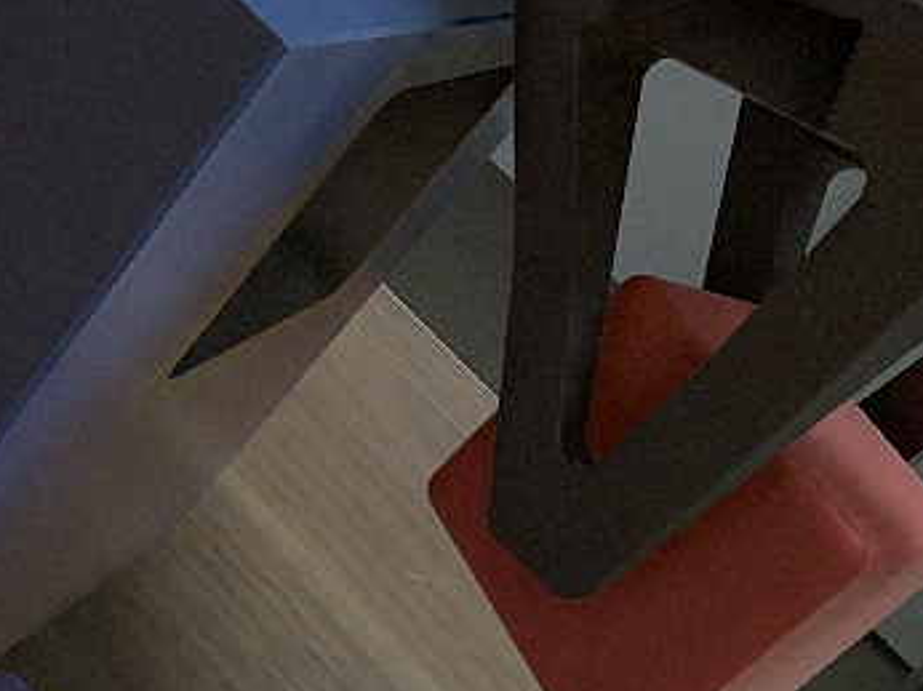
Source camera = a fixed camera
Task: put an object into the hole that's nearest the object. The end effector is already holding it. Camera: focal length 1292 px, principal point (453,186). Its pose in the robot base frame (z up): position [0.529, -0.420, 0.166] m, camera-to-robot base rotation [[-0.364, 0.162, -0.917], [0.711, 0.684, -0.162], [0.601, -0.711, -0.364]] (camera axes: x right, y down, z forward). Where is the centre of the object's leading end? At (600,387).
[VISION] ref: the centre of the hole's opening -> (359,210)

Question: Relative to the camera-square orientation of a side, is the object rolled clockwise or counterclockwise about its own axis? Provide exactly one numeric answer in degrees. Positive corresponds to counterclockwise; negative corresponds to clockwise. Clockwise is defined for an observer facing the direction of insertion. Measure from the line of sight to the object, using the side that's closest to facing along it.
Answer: 21.6

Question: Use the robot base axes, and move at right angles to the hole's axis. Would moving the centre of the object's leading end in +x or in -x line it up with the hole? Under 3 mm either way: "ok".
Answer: +x

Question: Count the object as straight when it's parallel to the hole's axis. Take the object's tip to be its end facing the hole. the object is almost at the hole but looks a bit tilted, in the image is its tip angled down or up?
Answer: its tip is angled up.

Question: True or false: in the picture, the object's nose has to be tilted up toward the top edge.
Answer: False

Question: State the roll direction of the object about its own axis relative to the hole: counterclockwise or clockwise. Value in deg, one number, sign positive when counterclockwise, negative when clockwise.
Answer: -3.6

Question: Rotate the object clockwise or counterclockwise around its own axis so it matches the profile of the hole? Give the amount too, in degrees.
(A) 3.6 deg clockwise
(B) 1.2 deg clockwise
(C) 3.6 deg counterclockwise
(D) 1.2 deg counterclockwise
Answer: C

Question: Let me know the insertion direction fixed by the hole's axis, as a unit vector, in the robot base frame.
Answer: [0.00, -1.00, 0.00]

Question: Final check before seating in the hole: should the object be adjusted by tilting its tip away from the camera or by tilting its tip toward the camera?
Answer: It should be adjusted by tilting its tip 22.9° toward the camera.

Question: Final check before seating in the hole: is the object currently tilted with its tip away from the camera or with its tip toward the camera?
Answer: It is tilted with its tip 22.9° away from the camera.

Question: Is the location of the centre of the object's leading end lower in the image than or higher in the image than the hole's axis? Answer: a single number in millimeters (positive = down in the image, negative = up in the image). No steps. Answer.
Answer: -5

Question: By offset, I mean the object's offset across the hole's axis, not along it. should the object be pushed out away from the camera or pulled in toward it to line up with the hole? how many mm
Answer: pulled in toward the camera, 20 mm

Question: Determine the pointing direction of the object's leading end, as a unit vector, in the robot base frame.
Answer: [-0.42, -0.91, -0.01]

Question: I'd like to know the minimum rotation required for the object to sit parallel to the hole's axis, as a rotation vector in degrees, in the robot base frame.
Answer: [0, 0, 25]
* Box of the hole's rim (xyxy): [158, 59, 531, 386]
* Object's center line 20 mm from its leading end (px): (689,509)
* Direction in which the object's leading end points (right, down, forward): [-0.50, -0.68, 0.53]
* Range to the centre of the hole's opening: 16.1 cm
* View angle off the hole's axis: 78.5 deg
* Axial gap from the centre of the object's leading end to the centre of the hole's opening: 37 mm
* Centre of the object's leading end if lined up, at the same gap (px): (574,420)
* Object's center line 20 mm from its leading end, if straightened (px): (711,495)
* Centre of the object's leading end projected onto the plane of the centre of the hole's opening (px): (408,200)
